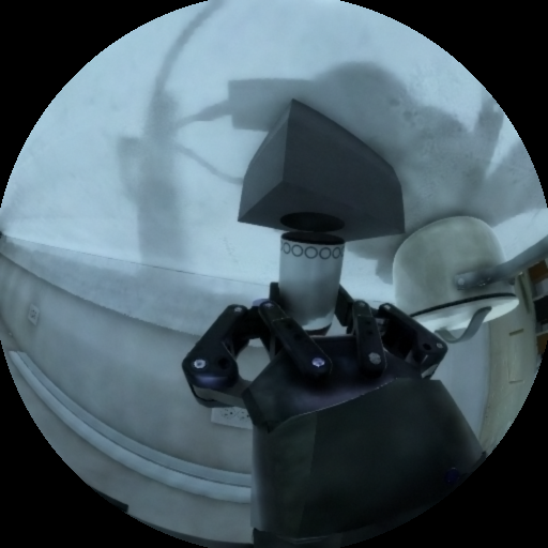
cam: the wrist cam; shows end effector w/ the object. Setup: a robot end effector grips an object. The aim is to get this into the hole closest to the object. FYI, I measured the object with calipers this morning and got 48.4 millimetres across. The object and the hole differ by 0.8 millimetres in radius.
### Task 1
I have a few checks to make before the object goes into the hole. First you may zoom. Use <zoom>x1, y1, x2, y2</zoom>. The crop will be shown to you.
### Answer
<zoom>190, 170, 430, 410</zoom>
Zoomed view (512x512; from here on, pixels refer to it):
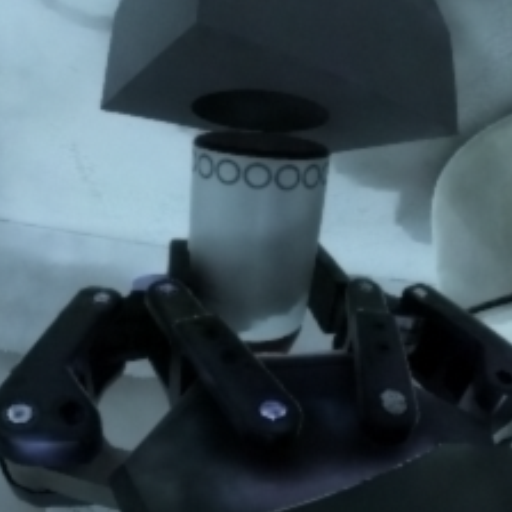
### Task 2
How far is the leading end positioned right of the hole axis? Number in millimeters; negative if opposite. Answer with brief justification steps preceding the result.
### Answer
Leading end at (262, 140), hole at (260, 113)
Gap along the axis ≈ 10.3 mm
Pushed straight in, it lands at (263, 112)
Its miss has a component of 3.3 px right
Scale that way ≈ 2.8 px/mm
Offset = 3.3 / 2.8 = 1.2 mm
Answer: 1.2
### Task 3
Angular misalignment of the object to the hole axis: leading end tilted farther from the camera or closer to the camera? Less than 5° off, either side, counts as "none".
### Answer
Closer
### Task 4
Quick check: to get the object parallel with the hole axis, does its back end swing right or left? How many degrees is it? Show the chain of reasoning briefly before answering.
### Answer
Leading end at (262, 140)
50 mm back along its center line: (249, 270)
If it were straight, that would be at (249, 284)
The difference has a component of 1.4 px left
At about 2.74 px/mm, that's 1.4 / 2.74 = 0.5 mm
Its back end leans asin(0.5 / 50) = 1° that way, so its leading end points right
Answer: Right, 1°
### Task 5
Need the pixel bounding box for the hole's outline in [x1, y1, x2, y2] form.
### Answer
[191, 89, 329, 131]
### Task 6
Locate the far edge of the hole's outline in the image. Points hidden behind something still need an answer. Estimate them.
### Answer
(259, 131)
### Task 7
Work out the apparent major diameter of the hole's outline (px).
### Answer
139 px
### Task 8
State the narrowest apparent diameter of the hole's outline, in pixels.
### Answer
41 px
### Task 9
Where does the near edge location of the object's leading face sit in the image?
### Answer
(261, 151)
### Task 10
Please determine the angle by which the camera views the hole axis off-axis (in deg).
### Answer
73°
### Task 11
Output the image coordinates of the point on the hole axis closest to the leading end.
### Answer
(258, 141)
